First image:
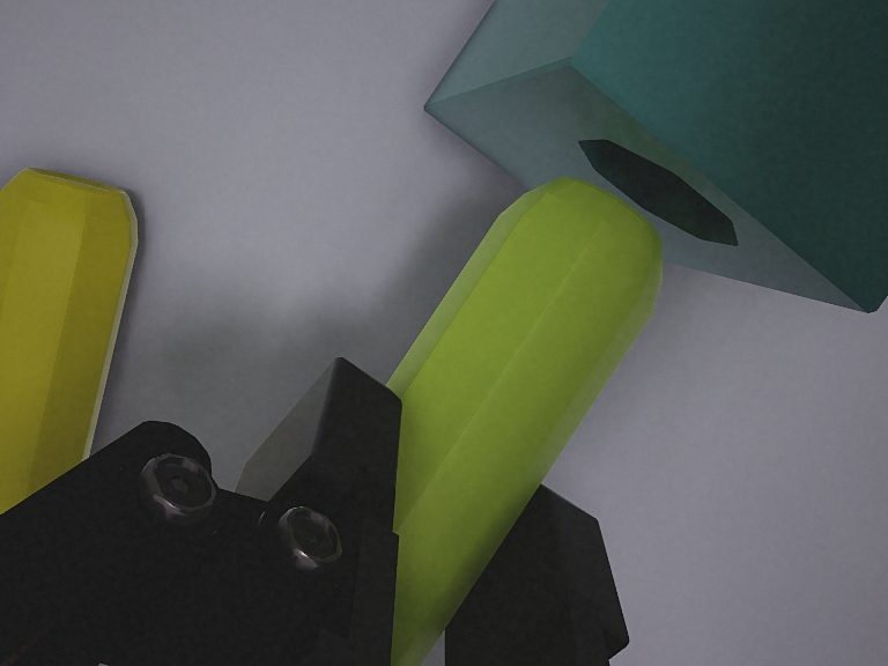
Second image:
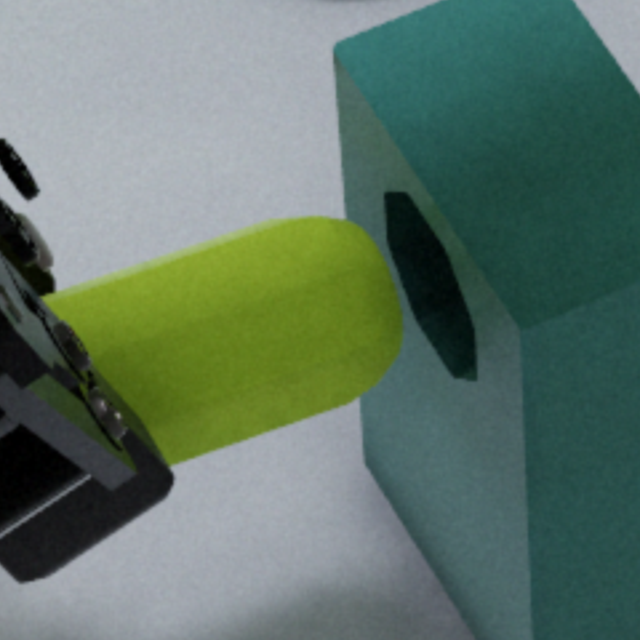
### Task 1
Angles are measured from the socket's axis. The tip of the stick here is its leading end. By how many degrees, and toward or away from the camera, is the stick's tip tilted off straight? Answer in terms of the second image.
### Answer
3 degrees, away from the camera.
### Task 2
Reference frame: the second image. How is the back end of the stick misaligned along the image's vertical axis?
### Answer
Tilted up
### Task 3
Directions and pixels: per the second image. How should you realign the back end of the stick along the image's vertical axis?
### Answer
Tilt it down
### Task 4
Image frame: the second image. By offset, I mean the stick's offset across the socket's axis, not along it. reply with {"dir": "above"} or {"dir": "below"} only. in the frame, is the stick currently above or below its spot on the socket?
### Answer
{"dir": "above"}
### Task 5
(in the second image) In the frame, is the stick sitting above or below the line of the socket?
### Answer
Above
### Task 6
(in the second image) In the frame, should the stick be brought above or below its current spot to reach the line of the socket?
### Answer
Below
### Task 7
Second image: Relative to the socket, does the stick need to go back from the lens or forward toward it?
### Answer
Forward toward the lens, 2.6 mm.
